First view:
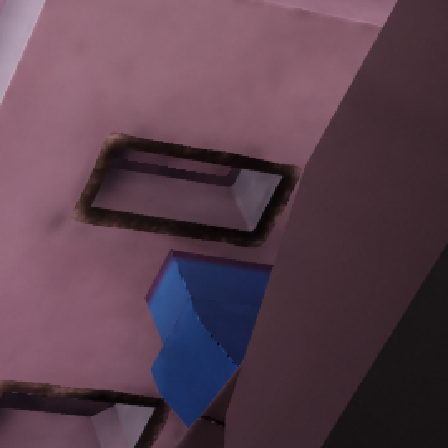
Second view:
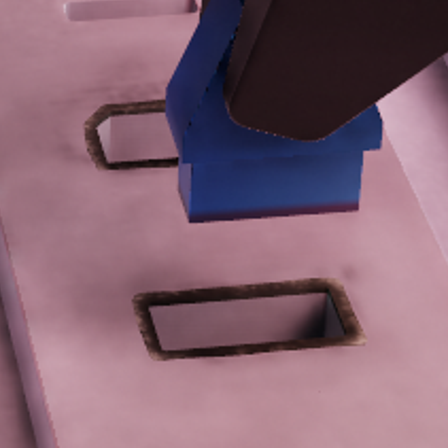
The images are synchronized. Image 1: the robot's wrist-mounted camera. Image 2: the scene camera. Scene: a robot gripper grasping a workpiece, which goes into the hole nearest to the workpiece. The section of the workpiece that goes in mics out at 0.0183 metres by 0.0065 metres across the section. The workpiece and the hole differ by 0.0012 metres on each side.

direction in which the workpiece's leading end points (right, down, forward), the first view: [-0.25, -0.56, 0.79]
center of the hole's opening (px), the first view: (188, 193)
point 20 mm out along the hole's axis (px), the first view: (245, 318)
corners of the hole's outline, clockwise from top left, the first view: (118, 146), (287, 175), (254, 236), (88, 210)
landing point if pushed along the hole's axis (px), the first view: (188, 178)
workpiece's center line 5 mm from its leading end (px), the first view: (252, 320)
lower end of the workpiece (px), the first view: (237, 286)
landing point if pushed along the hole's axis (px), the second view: (258, 328)
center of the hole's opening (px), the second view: (246, 318)
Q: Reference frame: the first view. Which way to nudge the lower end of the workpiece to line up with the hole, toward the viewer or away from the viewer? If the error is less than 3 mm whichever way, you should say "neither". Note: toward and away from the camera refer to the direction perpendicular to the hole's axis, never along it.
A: neither
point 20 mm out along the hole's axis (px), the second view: (256, 169)
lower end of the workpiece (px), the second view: (267, 199)
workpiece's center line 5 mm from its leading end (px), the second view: (270, 160)
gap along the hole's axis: 17.4 mm
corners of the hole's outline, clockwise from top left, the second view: (146, 301), (329, 286), (349, 336), (161, 352)
